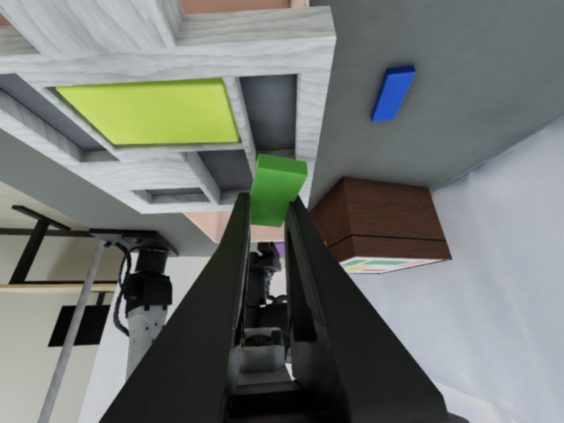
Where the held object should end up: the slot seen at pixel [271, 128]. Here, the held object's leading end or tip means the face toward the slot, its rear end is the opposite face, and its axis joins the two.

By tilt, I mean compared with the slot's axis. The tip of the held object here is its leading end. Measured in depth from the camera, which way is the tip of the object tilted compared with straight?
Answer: Away from the camera

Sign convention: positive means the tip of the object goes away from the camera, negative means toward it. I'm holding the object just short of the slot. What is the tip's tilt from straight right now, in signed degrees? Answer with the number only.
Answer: 8

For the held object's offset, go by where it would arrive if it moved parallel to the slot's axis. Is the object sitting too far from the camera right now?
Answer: Yes

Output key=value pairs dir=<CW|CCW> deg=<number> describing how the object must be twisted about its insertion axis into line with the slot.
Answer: dir=CCW deg=16

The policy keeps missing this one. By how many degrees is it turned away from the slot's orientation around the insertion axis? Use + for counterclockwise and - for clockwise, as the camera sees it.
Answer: -16°

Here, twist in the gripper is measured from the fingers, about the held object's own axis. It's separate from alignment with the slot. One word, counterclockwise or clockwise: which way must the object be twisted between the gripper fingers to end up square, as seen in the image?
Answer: counterclockwise
